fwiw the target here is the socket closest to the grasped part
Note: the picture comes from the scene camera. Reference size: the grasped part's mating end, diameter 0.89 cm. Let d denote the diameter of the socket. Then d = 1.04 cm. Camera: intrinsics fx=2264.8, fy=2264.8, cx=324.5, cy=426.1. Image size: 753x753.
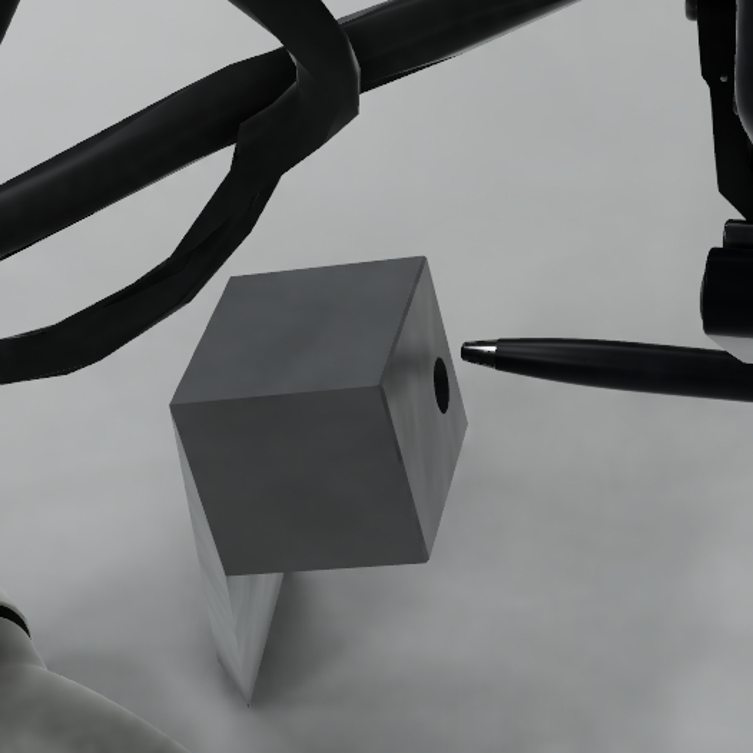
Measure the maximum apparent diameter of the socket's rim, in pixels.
57 px
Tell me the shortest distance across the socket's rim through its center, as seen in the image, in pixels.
15 px
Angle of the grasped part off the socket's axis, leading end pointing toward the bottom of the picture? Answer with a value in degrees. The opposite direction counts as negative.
-10.6
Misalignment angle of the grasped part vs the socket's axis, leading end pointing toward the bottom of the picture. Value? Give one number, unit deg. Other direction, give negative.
-10.6
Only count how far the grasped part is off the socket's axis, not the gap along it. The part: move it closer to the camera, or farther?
Closer
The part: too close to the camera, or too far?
Too far
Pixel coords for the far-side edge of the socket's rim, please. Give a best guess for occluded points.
[448, 384]
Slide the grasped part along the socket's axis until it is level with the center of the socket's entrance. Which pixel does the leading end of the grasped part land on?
[443, 352]
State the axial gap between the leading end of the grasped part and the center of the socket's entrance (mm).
3.5 mm
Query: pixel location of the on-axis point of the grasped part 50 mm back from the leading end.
[735, 376]
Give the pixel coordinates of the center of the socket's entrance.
[441, 385]
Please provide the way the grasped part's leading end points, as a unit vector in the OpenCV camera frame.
[-0.95, -0.10, 0.29]
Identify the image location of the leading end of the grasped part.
[462, 350]
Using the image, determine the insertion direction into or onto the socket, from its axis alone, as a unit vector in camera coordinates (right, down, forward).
[-0.95, 0.08, 0.31]
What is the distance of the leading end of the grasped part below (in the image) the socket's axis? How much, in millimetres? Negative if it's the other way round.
-5.9
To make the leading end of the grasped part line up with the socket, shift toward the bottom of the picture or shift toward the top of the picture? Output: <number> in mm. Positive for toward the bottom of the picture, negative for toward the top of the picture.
5.9
